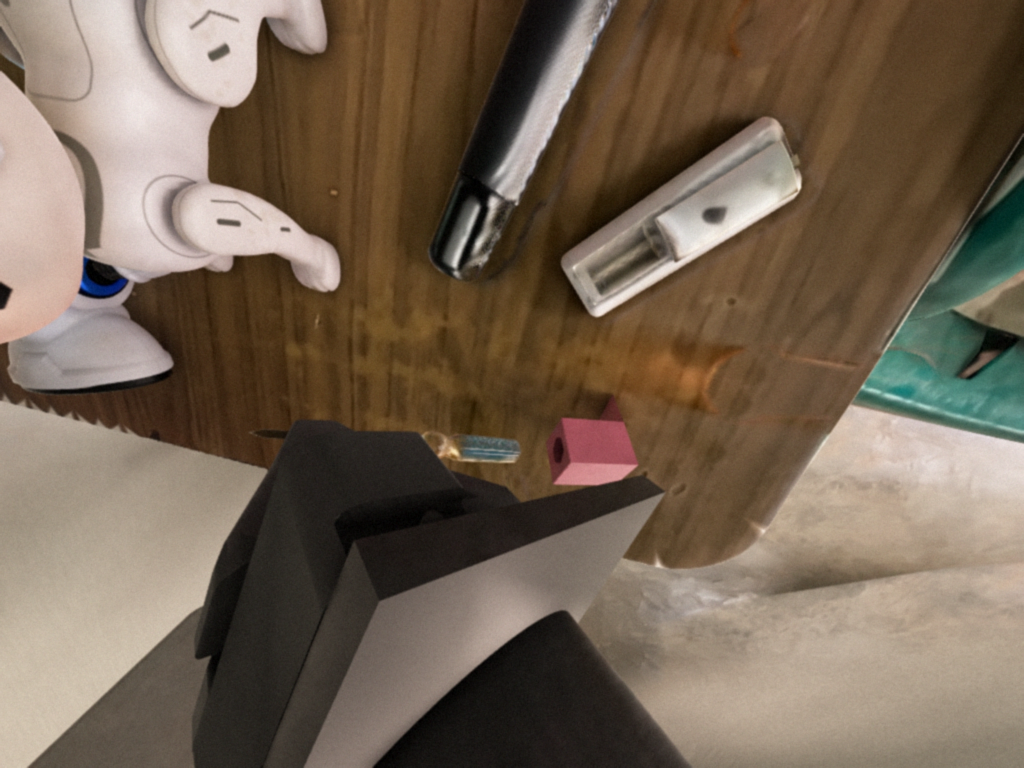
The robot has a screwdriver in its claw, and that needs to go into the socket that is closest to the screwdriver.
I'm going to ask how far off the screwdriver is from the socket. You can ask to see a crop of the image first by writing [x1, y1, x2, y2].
[420, 380, 610, 570]
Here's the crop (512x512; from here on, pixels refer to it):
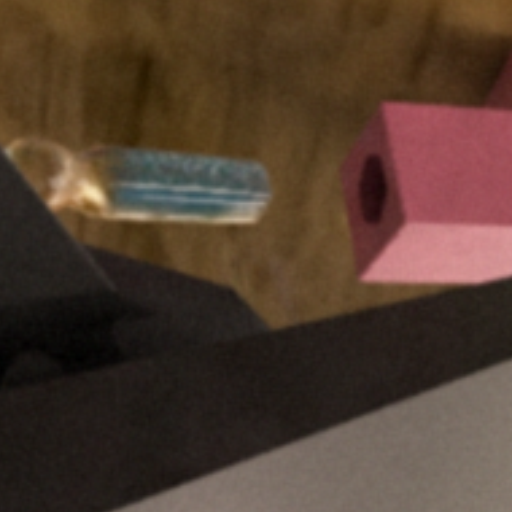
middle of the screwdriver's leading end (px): [257, 191]
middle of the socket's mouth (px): [372, 189]
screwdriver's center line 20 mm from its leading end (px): [180, 186]
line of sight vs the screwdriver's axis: 48°
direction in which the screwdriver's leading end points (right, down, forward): [0.74, 0.18, 0.64]
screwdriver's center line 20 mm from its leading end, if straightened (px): [160, 187]
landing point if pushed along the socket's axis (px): [368, 196]
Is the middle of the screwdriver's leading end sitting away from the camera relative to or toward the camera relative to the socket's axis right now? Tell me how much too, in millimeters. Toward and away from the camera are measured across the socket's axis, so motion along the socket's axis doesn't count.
away, 2.1 mm
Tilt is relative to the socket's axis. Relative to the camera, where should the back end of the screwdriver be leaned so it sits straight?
Away from the camera
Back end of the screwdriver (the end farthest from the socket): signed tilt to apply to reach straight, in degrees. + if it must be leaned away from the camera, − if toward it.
28°
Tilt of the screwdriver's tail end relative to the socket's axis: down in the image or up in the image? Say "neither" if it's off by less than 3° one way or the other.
neither
